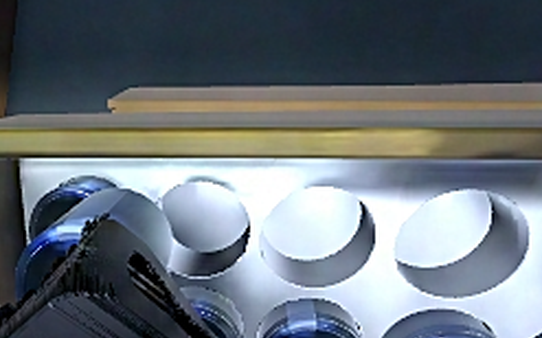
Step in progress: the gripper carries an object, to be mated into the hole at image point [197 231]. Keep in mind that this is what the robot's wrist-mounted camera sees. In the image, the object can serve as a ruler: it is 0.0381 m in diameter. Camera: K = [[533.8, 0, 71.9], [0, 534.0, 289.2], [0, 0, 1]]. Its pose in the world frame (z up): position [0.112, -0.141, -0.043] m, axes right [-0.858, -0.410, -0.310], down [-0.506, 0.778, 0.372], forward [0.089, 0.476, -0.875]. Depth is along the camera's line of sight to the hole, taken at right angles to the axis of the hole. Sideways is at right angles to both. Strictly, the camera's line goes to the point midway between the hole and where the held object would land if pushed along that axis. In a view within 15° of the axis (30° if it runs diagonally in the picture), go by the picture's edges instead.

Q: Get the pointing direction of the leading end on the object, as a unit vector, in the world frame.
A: [0.01, 0.00, -1.00]
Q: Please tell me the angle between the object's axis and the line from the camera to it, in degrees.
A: 22 degrees
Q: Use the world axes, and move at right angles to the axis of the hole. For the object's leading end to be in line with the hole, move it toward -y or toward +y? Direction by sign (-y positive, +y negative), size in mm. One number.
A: 7.4
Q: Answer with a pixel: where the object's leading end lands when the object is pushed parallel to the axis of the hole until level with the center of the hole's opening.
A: [137, 217]
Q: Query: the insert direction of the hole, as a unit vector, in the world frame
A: [0.00, 0.00, -1.00]
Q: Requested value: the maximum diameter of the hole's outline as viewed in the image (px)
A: 101 px
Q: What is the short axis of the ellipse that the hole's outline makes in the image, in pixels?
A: 95 px
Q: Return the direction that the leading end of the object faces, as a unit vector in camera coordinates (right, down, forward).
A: [0.30, -0.37, 0.88]
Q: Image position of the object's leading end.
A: [119, 240]
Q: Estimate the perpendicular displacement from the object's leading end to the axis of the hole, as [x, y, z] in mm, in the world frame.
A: [-23.5, -7.4, 0.0]
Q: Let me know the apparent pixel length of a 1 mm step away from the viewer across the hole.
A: 2.5
